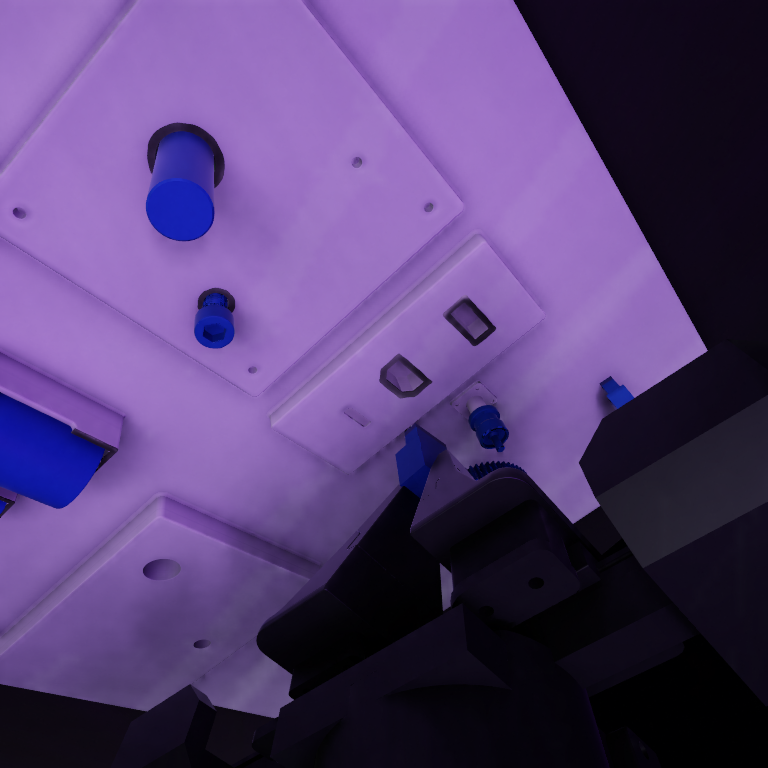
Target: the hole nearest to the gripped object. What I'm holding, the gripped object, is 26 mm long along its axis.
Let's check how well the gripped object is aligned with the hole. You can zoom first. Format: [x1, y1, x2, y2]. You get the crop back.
[310, 320, 470, 480]
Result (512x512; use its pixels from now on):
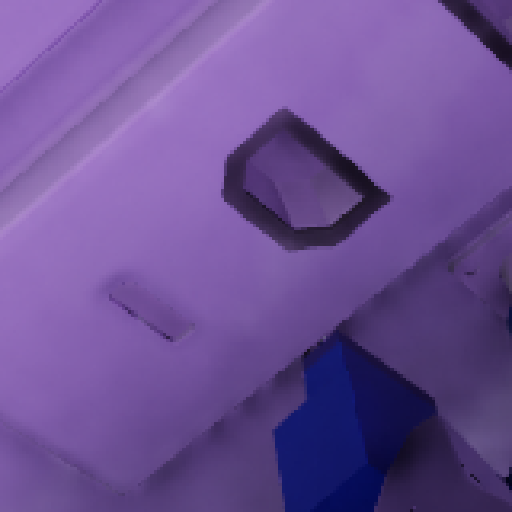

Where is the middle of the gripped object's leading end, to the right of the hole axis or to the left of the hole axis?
left

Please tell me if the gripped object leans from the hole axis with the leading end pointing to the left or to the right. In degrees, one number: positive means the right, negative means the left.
+7

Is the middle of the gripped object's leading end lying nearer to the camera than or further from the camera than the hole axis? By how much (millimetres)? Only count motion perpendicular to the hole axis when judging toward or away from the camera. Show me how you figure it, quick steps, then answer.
Leading end at (363, 385), hole at (298, 189)
Gap along the axis ≈ 36.0 mm
Pushed straight in, it lands at (286, 202)
Its miss has a component of 7.7 px further from the camera
Scale that way ≈ 5.68 px/mm
Offset = 7.7 / 5.68 = 1.4 mm
So: 1.4 mm further

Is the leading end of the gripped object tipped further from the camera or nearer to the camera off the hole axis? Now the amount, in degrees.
7 degrees further
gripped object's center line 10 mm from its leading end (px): (375, 440)
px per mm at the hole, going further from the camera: 5.7
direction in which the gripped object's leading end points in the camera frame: [-0.08, -0.56, 0.83]
